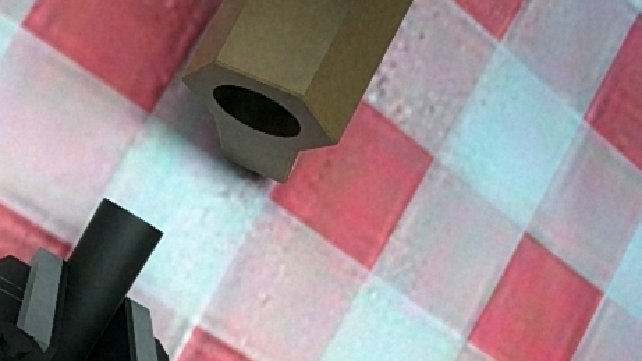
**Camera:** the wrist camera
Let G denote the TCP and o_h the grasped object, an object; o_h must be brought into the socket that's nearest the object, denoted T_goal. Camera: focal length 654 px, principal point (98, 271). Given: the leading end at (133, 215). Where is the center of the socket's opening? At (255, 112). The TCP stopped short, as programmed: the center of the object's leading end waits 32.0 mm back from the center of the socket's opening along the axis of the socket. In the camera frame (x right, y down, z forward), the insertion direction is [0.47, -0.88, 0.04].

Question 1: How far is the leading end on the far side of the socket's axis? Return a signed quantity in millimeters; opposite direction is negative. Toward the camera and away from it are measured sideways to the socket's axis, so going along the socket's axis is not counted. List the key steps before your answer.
Leading end at (133, 215), socket at (255, 112)
Gap along the axis ≈ 32.0 mm
Pushed straight in, it lands at (204, 83)
Its miss has a component of 1.8 px closer to the camera
Scale that way ≈ 1.7 px/mm
Offset = 1.8 / 1.7 = 1.1 mm
Answer: -1.1
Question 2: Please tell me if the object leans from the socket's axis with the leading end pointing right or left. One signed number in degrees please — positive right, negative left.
3
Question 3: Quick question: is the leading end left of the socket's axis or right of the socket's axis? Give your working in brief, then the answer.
Leading end at (133, 215), socket at (255, 112)
Gap along the axis ≈ 32.0 mm
Pushed straight in, it lands at (204, 83)
Its miss has a component of 58.9 px left
Scale that way ≈ 4.68 px/mm
Offset = 58.9 / 4.68 = 12.6 mm
Answer: Left
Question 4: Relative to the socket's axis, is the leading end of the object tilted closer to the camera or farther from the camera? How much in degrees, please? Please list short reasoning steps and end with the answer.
If it were straight, the object would be seen about 82° from end-on
It's seen about 88° from end-on
Its rear end leans 88 - 82 = 6° farther from the camera, so its leading end points closer to the camera
Answer: 6° closer
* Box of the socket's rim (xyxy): [213, 85, 300, 137]
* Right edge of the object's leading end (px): (164, 233)
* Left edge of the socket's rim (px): (213, 90)
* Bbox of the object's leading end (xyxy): [103, 197, 164, 233]
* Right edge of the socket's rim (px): (298, 134)
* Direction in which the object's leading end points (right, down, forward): [0.51, -0.86, -0.07]
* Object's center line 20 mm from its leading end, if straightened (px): (89, 298)
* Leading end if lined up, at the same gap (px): (186, 243)
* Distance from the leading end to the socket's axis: 12.6 mm
